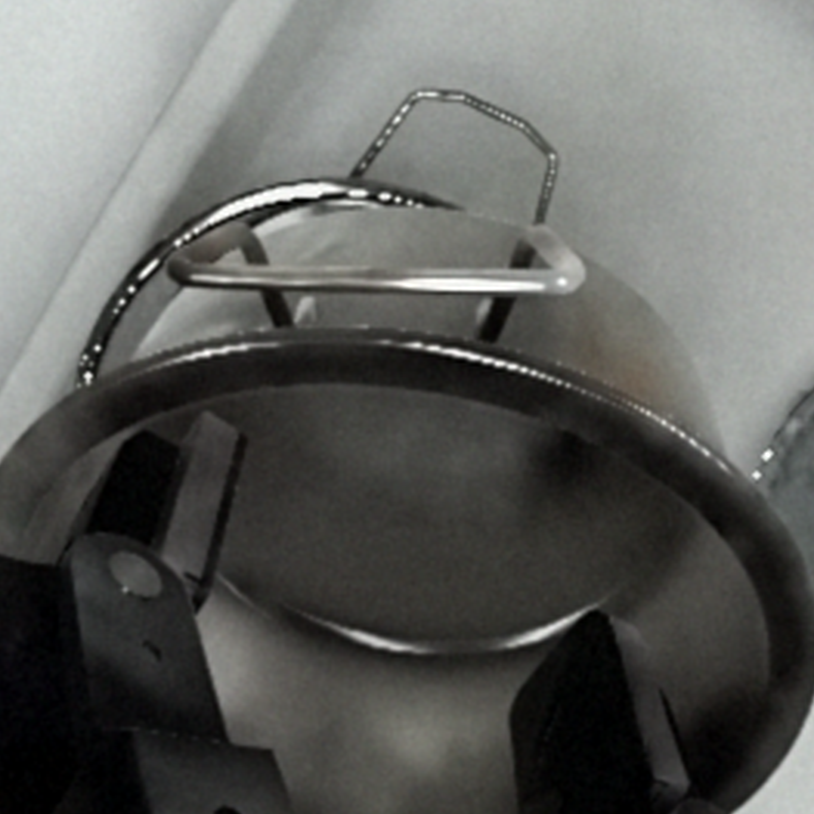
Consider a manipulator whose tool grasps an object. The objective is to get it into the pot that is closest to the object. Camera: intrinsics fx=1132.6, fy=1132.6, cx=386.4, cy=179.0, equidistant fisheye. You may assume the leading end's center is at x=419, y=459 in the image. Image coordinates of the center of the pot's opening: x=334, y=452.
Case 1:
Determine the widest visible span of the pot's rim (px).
501
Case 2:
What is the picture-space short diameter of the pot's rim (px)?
478
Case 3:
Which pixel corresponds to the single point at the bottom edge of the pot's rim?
x=336, y=682
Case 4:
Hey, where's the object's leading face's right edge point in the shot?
x=703, y=476
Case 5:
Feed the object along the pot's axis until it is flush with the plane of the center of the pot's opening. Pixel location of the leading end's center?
x=411, y=407
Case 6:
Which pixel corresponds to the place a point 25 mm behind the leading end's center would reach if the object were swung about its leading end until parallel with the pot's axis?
x=428, y=513
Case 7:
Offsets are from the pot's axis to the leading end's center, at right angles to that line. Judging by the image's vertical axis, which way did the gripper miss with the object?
Up
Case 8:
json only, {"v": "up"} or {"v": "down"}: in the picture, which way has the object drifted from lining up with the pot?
{"v": "up"}
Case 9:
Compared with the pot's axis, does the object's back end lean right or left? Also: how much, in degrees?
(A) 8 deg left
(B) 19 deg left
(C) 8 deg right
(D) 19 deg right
A
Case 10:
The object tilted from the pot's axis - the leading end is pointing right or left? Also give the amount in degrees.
8 deg right
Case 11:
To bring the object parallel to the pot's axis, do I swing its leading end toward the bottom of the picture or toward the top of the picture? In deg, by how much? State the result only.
24 deg down
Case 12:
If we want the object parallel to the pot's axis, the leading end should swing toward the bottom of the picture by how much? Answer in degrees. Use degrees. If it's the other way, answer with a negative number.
24
